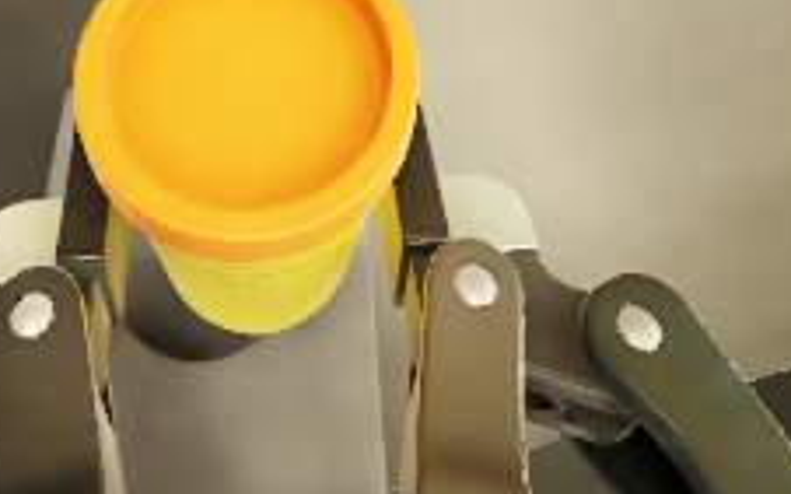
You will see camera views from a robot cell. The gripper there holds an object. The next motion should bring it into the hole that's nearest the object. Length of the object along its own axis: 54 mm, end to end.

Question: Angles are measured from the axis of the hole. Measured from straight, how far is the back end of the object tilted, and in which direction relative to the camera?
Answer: 5°, away from the camera
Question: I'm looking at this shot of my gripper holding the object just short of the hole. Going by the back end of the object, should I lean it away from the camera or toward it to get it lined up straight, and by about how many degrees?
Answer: Toward the camera, 5°
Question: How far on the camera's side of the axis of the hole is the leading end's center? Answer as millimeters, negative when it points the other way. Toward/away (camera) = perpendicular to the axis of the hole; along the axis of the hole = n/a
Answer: +4.6
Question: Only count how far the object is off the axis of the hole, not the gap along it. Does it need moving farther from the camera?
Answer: Yes.
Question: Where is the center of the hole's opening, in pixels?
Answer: [203, 237]
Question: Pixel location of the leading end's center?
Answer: [257, 219]
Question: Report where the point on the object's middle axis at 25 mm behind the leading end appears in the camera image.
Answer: [253, 153]
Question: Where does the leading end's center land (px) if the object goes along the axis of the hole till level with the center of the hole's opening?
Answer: [258, 251]
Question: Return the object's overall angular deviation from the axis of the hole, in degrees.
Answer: 5
